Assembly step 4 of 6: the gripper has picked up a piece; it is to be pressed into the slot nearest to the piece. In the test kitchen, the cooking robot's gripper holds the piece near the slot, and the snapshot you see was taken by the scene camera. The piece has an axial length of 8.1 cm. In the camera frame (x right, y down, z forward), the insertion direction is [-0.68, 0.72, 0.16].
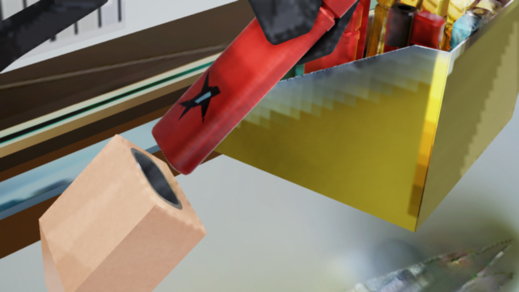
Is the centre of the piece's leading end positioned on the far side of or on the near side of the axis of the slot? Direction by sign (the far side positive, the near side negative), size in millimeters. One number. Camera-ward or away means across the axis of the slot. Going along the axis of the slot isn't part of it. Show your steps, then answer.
Leading end at (167, 154), slot at (156, 177)
Gap along the axis ≈ 10.5 mm
Pushed straight in, it lands at (146, 177)
Its miss has a component of 5.9 px to the near side
Scale that way ≈ 0.84 px/mm
Offset = 5.9 / 0.84 = 7.0 mm
Answer: -7.0

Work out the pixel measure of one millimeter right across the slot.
3.0

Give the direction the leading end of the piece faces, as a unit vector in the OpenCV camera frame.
[-0.68, 0.71, 0.16]

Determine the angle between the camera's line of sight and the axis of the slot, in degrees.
74

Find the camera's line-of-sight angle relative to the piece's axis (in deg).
76
